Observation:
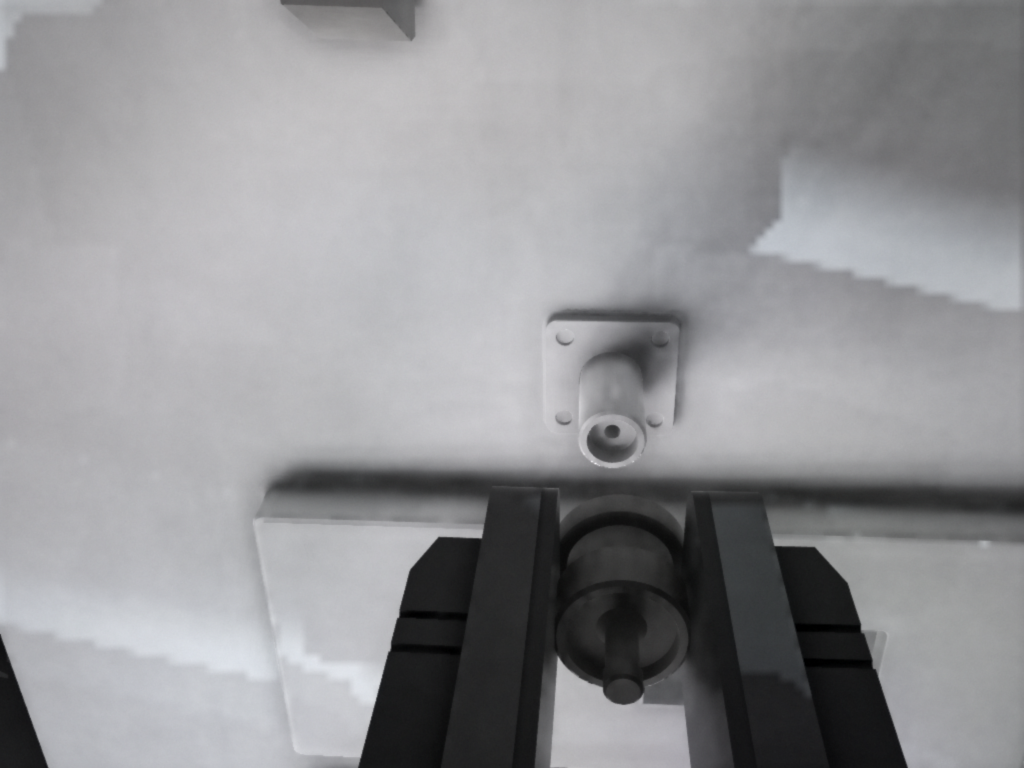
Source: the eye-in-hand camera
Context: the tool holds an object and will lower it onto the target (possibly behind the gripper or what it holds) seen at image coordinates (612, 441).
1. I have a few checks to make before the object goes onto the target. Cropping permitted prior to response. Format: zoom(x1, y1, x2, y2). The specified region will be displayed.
zoom(410, 238, 940, 768)
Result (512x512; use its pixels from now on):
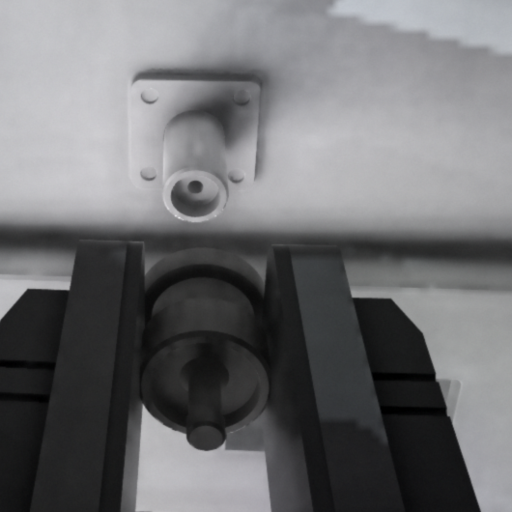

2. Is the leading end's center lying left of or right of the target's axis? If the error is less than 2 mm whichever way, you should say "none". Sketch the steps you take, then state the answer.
Leading end at [202, 300], target at [195, 196]
Gap along the axis ≈ 15.0 mm
Pushed straight on, it lands at [199, 224]
Its miss has a component of 3.7 px right
Scale that way ≈ 7.95 px/mm
Offset = 3.7 / 7.95 = 0.5 mm
Answer: none

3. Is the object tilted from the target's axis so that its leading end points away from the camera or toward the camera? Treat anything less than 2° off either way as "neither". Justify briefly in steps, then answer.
Leading end at [202, 300]
20 mm back along its center line: [205, 422]
If it were straight, that would be at [206, 432]
The difference has a component of 9.6 px toward the camera
At about 7.48 px/mm, that's 9.6 / 7.48 = 1.3 mm
Its tail end leans asin(1.3 / 20) = 4° that way, so its leading end points away from the camera
Answer: away

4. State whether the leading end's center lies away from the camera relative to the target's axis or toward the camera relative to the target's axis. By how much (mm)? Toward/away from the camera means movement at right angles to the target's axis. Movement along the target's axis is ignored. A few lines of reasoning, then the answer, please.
Leading end at [202, 300], target at [195, 196]
Gap along the axis ≈ 15.0 mm
Pushed straight on, it lands at [199, 224]
Its miss has a component of 28.1 px away from the camera
Scale that way ≈ 6.57 px/mm
Offset = 28.1 / 6.57 = 4.3 mm
Answer: 4.3 mm away

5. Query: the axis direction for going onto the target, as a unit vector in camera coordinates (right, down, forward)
[0.07, -0.50, 0.86]

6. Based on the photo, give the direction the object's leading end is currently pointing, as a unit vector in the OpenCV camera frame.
[0.08, -0.44, 0.89]
